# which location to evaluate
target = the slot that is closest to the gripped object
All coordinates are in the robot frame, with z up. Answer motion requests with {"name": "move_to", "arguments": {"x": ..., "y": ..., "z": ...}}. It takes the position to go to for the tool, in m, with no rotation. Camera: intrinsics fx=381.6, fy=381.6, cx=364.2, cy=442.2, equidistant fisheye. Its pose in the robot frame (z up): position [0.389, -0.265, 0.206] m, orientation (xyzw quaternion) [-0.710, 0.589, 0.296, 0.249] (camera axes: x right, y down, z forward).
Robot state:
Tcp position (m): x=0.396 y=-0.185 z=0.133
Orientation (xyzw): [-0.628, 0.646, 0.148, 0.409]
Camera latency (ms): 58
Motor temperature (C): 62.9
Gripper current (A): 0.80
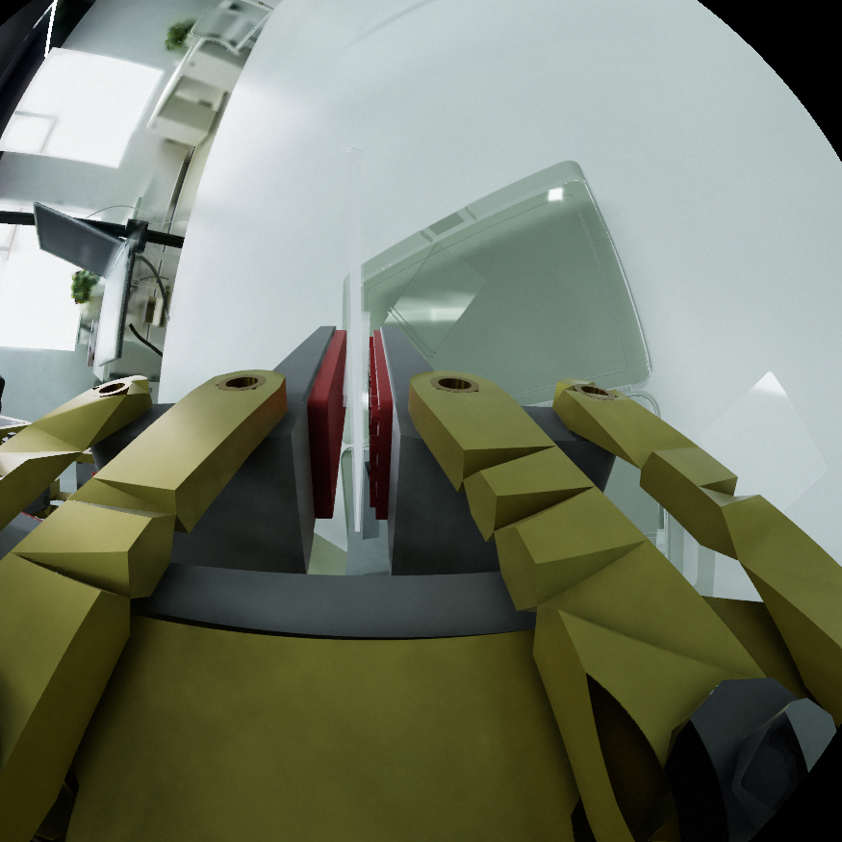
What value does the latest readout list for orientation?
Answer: [-0.628, 0.646, 0.148, 0.409]
